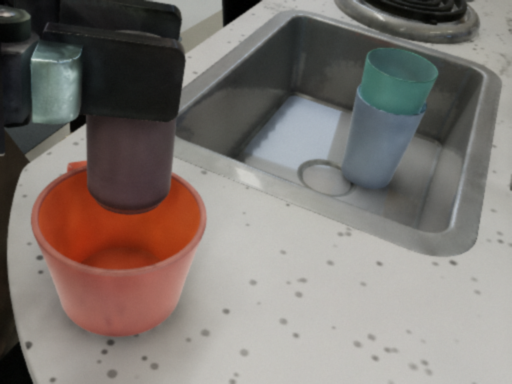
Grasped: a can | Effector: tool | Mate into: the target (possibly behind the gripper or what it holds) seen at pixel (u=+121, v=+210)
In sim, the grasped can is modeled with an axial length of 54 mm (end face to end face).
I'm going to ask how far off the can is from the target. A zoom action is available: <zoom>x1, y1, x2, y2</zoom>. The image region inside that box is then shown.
<zoom>0, 60, 270, 330</zoom>
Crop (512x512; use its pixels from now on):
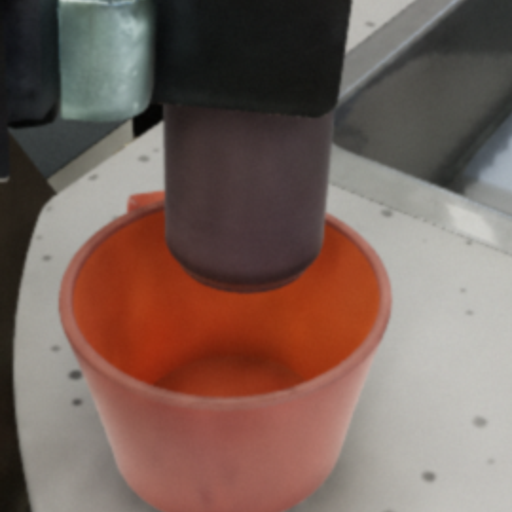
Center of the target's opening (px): [231, 285]
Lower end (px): [244, 253]
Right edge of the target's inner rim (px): [379, 285]
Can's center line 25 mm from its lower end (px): [249, 134]
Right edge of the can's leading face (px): [313, 254]
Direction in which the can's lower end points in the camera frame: [-0.16, 0.80, 0.57]
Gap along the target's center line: 3.3 mm
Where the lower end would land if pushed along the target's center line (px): [244, 266]
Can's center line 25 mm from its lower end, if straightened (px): [246, 138]
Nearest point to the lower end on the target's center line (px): [231, 271]
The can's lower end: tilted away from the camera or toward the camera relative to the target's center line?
Toward
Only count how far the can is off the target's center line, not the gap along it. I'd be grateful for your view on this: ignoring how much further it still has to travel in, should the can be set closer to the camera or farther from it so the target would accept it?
closer
